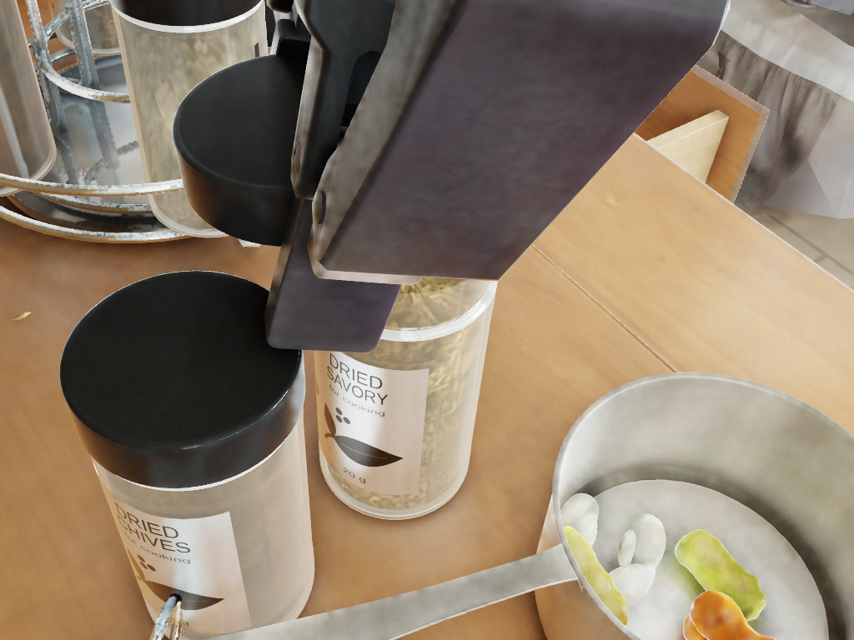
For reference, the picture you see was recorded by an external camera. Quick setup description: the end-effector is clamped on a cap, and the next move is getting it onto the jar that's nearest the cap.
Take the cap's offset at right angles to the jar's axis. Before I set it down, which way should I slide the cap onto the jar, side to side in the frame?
Right
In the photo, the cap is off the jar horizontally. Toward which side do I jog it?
The right side
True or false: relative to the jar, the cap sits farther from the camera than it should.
False
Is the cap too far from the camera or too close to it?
Too close to the camera, by 8.4 mm.
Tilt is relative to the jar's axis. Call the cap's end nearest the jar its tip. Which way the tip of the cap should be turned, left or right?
It should be turned to the left.
